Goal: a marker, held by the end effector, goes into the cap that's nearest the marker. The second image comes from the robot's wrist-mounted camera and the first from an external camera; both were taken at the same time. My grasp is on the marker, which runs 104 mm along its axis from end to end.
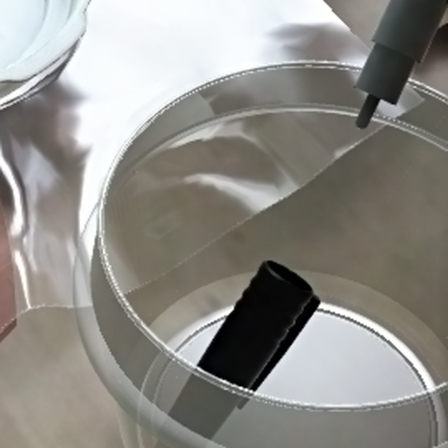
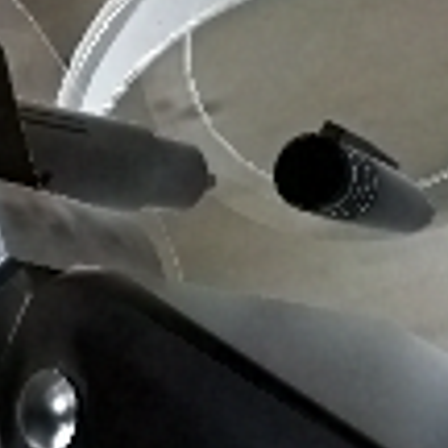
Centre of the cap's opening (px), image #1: x=289, y=276
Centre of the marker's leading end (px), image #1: x=359, y=128
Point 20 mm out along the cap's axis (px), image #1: x=342, y=196
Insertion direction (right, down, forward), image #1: [-0.51, 0.83, 0.25]
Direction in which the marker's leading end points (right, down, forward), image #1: [-0.41, 0.90, 0.11]
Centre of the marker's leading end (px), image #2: x=213, y=182
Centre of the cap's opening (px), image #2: x=310, y=171
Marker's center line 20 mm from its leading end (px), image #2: x=110, y=164
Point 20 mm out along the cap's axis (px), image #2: x=255, y=150
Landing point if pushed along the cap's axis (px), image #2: x=314, y=214
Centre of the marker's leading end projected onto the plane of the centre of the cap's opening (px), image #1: x=267, y=267
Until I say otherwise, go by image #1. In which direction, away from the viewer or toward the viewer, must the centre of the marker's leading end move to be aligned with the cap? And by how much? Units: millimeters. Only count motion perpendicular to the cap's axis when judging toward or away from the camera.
4.8 mm away
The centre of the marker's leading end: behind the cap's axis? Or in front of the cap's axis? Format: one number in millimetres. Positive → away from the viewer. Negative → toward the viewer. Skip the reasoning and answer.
-4.8
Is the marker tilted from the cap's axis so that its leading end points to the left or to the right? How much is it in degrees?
8 degrees right
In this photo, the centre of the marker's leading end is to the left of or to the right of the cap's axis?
Left
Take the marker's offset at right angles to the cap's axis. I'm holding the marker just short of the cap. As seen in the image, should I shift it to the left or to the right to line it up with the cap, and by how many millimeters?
To the right, 4.7 mm
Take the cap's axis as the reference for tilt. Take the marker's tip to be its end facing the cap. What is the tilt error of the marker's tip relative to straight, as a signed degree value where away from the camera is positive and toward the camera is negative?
-7°
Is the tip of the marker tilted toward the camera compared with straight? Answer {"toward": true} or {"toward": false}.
{"toward": true}
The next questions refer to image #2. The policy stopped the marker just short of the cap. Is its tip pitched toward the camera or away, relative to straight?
Its tip is pitched toward the camera.
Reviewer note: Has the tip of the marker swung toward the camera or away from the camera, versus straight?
The tip has swung 9° toward the camera.
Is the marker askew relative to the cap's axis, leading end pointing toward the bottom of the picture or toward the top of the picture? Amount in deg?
5 degrees up
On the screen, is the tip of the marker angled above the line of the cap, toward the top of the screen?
Yes
